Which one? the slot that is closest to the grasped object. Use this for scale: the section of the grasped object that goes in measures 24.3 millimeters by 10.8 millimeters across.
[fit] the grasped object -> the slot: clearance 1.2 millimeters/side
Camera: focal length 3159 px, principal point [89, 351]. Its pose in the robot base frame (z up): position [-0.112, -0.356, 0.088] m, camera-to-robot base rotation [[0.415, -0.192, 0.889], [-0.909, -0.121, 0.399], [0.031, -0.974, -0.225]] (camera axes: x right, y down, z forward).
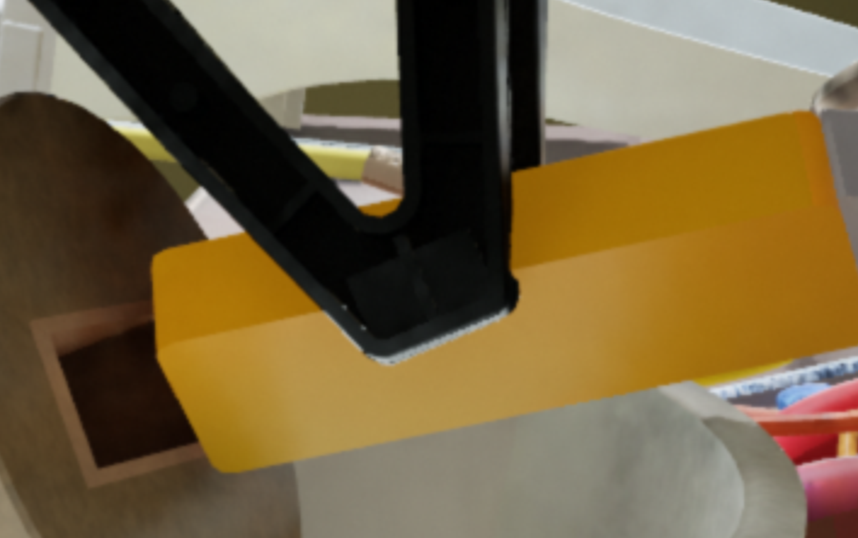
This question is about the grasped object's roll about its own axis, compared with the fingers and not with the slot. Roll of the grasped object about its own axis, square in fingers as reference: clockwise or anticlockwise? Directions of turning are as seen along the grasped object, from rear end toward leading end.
Clockwise

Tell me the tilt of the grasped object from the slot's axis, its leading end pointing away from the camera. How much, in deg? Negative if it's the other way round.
-12

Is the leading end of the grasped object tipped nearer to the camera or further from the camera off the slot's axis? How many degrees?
Nearer, 12°

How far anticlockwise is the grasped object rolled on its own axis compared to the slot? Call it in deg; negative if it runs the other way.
-34

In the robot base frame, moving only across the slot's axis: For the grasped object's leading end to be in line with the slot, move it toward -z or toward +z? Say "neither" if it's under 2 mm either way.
neither

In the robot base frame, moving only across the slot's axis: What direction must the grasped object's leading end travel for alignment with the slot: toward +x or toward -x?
-x

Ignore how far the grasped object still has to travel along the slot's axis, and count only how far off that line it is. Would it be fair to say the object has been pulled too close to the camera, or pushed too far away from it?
pushed

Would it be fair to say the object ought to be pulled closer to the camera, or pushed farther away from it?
pulled

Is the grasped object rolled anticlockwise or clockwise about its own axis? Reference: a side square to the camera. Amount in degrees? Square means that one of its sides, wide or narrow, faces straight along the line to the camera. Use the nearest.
Clockwise, 35°

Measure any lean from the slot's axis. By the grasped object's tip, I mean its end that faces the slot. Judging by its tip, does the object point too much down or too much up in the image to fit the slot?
up

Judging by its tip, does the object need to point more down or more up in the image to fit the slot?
down

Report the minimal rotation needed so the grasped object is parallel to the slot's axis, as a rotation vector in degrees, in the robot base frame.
[-9, -5, -10]

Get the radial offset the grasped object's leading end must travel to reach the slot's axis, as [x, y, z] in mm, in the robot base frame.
[-3.4, 0.1, 0.1]
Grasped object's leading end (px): [178, 370]
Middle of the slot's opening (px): [138, 386]
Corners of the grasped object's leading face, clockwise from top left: [137, 261], [211, 382], [218, 475], [142, 357]
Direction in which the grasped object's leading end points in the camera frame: [-0.94, 0.22, 0.26]
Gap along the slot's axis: 3 mm
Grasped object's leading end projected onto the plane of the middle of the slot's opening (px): [152, 380]
